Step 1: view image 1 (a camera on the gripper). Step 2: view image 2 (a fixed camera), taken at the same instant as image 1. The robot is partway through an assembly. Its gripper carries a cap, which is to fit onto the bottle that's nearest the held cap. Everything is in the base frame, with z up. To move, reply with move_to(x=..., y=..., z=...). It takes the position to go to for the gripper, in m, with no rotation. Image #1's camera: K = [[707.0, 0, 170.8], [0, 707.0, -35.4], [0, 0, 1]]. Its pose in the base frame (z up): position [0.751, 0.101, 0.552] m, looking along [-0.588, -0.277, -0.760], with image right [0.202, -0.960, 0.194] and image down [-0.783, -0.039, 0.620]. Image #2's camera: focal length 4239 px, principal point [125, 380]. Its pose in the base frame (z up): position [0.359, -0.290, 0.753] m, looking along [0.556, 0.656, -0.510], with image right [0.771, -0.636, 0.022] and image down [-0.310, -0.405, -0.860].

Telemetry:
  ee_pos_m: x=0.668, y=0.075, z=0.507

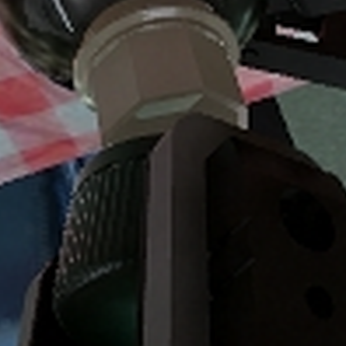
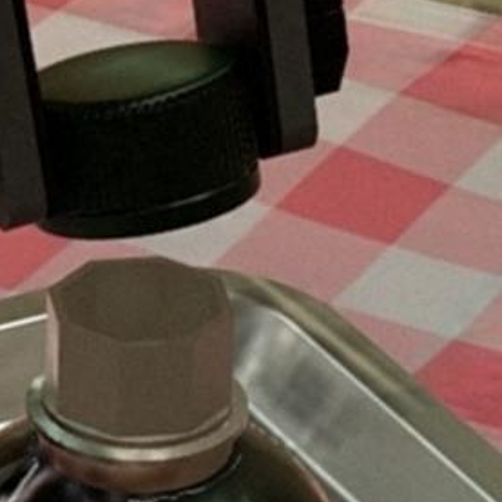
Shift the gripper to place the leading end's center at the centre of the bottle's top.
move_to(x=0.665, y=0.073, z=0.495)
